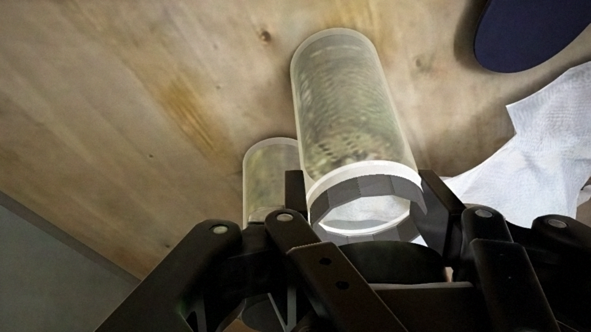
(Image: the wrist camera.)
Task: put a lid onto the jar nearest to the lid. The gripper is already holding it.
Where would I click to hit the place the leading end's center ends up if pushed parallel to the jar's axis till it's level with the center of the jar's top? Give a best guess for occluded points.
(359, 231)
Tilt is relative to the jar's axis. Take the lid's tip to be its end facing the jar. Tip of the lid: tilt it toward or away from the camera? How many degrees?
Away, 5°
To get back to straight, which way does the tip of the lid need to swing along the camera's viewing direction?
Away from the camera
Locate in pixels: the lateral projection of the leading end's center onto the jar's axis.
(379, 269)
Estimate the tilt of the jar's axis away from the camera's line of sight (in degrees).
59
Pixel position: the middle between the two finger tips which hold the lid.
(355, 190)
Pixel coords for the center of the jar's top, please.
(370, 229)
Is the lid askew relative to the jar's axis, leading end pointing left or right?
right
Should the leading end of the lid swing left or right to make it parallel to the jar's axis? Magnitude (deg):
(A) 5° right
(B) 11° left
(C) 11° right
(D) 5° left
D
